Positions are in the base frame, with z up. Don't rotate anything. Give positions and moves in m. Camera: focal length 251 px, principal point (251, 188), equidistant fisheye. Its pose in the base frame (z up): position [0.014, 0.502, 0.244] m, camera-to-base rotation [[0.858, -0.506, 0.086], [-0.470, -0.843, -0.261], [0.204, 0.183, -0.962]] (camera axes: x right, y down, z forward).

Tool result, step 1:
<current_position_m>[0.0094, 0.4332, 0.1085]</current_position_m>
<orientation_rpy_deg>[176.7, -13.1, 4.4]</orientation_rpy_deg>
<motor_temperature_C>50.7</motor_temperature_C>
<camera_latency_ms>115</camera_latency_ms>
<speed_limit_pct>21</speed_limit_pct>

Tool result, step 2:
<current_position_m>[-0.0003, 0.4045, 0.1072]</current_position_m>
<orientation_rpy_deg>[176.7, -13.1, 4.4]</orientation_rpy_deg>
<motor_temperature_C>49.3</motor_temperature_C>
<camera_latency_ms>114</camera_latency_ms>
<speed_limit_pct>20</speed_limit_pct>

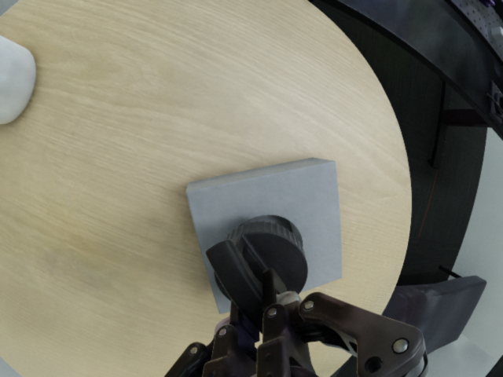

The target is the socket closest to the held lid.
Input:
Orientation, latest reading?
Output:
[176.7, -13.1, 4.4]
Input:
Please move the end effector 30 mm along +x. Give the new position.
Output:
[0.0297, 0.4045, 0.1072]
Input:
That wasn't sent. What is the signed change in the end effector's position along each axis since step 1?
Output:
[-0.0097, -0.0287, -0.0013]
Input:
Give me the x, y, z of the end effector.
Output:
[-0.0003, 0.4045, 0.1072]
